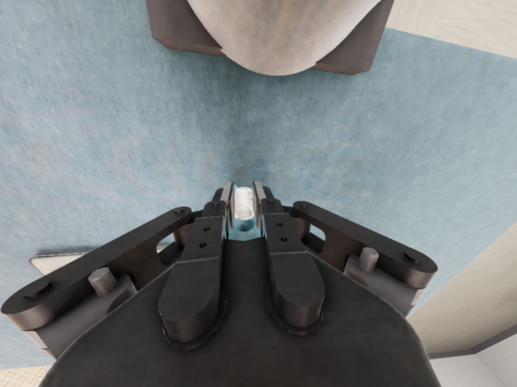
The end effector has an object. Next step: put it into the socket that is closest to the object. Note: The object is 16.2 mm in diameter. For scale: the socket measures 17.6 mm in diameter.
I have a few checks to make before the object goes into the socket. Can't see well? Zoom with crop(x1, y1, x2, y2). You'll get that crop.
crop(210, 160, 310, 260)
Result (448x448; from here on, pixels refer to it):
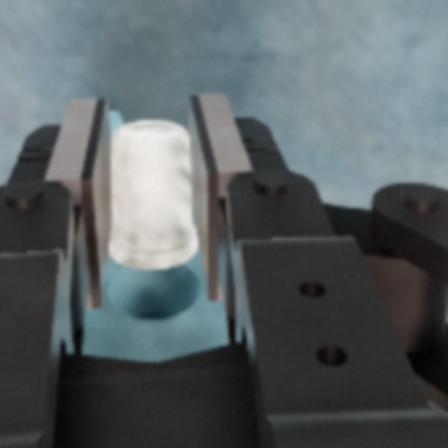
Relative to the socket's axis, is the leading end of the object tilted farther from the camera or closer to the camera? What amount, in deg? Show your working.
Leading end at (153, 248)
20 mm back along its center line: (150, 146)
If it were straight, that would be at (151, 154)
The difference has a component of 9.9 px farther from the camera
At about 2.85 px/mm, that's 9.9 / 2.85 = 3.5 mm
Its back end leans asin(3.5 / 20) = 10° that way, so its leading end points closer to the camera
Answer: 10 deg closer
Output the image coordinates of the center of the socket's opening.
(154, 287)
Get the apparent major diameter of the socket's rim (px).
93
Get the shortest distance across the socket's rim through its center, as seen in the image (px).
61
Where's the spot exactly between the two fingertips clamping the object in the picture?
(149, 159)
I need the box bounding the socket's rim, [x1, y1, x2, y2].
[107, 258, 200, 320]
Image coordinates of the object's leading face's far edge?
(153, 229)
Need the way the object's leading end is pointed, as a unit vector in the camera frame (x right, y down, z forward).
[-0.01, 0.94, 0.33]
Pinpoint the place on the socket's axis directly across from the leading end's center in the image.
(153, 249)
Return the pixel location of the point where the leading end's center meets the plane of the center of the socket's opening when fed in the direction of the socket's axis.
(154, 286)
